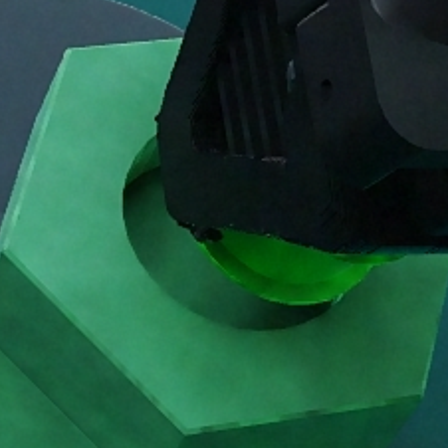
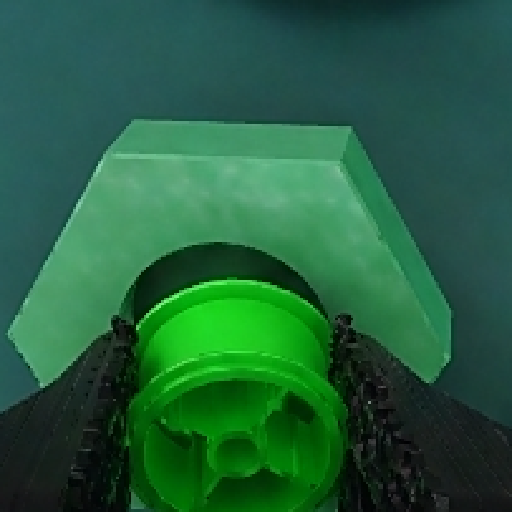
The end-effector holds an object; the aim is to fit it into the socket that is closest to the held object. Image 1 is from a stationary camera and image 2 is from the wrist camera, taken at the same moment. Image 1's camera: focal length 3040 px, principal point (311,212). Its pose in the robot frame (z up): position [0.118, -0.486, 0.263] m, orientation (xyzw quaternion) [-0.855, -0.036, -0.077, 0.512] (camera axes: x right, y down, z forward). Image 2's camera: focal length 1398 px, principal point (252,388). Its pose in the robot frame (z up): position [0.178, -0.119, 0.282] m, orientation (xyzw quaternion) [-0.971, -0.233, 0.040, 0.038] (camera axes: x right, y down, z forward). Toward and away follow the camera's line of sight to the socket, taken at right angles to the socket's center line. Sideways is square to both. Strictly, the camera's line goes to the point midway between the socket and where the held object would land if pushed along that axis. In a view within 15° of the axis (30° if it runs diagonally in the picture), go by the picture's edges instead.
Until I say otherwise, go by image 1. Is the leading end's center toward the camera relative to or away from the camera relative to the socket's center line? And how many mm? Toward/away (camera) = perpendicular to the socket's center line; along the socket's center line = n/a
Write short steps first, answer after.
Image 1: leading end at (275,192), socket at (243,219)
Image 2: leading end at (232,367), socket at (223,347)
Let g be the gap along the axis, d the offset away from image 1's camera, and s the offset to the right in image 1
s ≈ 1.9 mm
In image 1 it looks 5.6 mm out along the axis: 0.57 g + 0.82 d = 5.6
In image 2 it looks 2.3 mm out along the axis: 0.43 g - 0.84 d + 0.34 s = 2.3
Solving: g = 7.3 mm, d = 1.8 mm
=> Away, 1.8 mm

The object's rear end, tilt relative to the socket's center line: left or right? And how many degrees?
Right, 15 deg

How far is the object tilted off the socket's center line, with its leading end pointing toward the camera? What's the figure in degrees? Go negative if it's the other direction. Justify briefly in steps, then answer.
Leading end at (275,192)
10 mm back along its center line: (310,168)
If it were straight, that would be at (296,156)
The difference has a component of 1.7 px toward the camera
At about 5.8 px/mm, that's 1.7 / 5.8 = 0.3 mm
Its rear end leans asin(0.3 / 10) = 2° that way, so its leading end points away from the camera
=> -2
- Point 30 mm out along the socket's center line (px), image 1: (306,110)
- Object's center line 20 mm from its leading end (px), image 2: (236,447)
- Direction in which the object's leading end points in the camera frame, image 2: [-0.04, -0.60, 0.80]
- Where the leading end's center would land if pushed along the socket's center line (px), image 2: (239,348)
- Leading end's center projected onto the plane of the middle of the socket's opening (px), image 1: (260,217)
